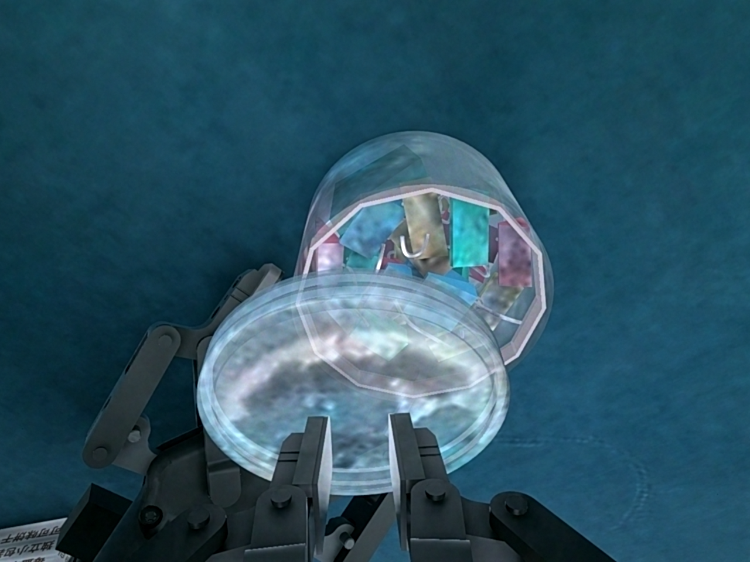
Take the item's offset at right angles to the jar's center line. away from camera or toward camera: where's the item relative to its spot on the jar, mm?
away from camera, 14 mm
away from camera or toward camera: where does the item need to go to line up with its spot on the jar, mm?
toward camera, 14 mm
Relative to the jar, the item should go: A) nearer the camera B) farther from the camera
A
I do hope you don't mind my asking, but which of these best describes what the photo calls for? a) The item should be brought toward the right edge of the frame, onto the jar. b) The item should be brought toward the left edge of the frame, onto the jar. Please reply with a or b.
a
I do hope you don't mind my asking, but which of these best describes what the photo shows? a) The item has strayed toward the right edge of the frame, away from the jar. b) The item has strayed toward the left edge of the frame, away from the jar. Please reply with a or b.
b
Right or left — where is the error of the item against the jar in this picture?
Left
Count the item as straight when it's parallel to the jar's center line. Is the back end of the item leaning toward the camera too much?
No
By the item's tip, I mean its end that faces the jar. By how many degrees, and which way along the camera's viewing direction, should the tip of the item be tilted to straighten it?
7° away from the camera
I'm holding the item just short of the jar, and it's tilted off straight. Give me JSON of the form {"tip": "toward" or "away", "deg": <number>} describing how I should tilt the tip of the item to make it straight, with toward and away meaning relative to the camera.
{"tip": "away", "deg": 7}
